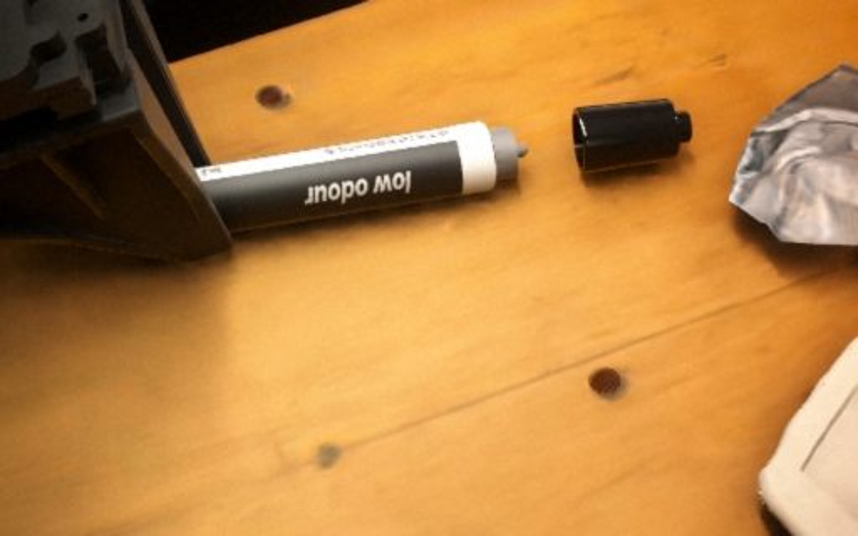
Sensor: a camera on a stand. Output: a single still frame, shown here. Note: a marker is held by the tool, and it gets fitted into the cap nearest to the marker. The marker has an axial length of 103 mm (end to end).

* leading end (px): (527, 149)
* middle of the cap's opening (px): (578, 140)
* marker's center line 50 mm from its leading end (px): (340, 179)
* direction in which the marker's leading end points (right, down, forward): [0.97, -0.17, 0.16]
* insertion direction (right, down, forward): [0.99, -0.13, 0.08]
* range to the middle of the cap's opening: 50.8 cm
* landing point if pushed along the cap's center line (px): (577, 142)
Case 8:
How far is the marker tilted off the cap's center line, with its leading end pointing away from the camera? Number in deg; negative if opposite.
5
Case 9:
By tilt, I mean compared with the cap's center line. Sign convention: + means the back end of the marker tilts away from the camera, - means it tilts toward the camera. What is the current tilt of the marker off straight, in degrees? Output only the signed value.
-5
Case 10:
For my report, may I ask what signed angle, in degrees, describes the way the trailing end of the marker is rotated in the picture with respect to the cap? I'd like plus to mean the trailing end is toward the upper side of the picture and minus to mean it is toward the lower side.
-2°
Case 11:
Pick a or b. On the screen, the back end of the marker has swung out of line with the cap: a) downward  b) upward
a
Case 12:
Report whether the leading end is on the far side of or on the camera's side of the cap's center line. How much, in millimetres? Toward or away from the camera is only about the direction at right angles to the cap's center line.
Hard to tell from this view: probably between 8 mm to the camera's side and 4 mm to the far side. A closer look or another angle would help.
